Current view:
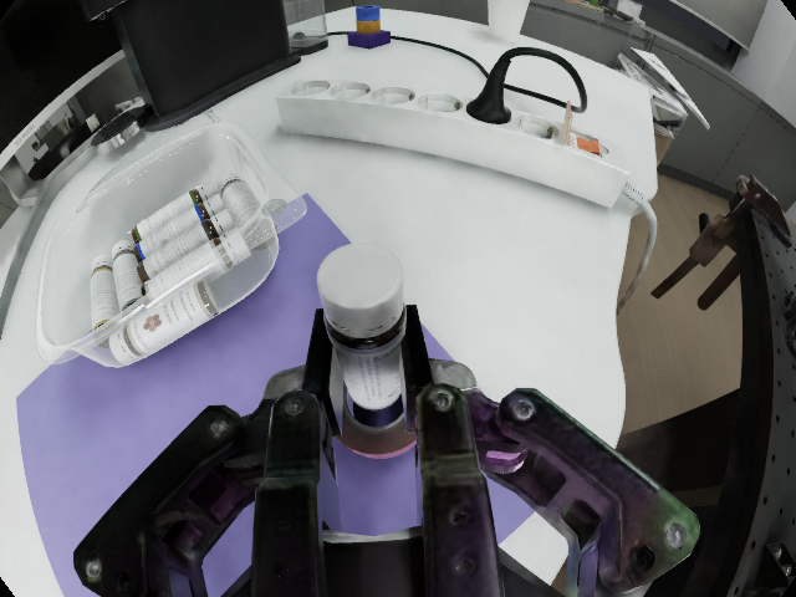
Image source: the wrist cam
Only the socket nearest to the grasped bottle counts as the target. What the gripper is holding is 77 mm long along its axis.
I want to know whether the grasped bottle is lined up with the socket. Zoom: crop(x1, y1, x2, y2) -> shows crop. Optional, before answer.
crop(260, 230, 490, 460)
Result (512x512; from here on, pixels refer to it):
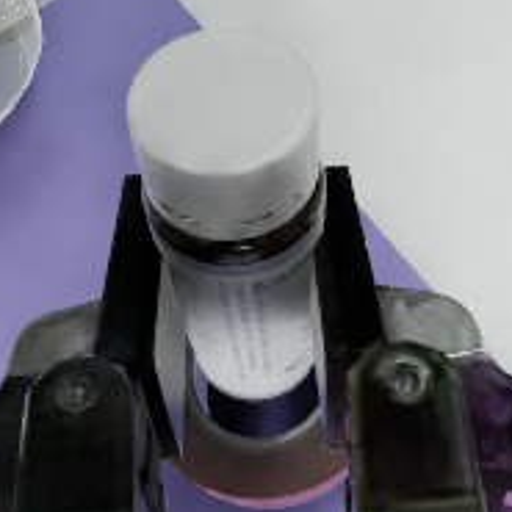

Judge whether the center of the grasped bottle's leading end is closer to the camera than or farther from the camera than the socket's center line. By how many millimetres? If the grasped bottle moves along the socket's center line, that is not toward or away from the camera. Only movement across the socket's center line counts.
farther, 4.4 mm

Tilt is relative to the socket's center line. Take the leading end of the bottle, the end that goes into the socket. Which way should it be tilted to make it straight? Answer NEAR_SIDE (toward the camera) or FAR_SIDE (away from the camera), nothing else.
FAR_SIDE

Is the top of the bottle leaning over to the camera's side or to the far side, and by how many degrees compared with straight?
To the far side, 5 degrees.

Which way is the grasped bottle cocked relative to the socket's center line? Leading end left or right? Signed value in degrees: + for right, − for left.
-1

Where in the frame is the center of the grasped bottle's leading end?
(256, 348)

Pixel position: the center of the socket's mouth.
(260, 371)

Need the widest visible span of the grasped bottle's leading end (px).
118 px

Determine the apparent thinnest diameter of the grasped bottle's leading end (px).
109 px

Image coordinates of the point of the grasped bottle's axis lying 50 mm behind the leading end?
(238, 219)

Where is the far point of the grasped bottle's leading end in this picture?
(246, 296)

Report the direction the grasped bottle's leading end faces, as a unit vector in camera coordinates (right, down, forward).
[-0.01, 0.58, 0.81]

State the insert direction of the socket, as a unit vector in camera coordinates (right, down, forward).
[-0.01, 0.51, 0.86]

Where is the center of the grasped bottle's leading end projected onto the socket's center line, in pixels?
(260, 369)

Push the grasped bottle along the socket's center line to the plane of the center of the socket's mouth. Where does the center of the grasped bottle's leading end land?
(257, 350)
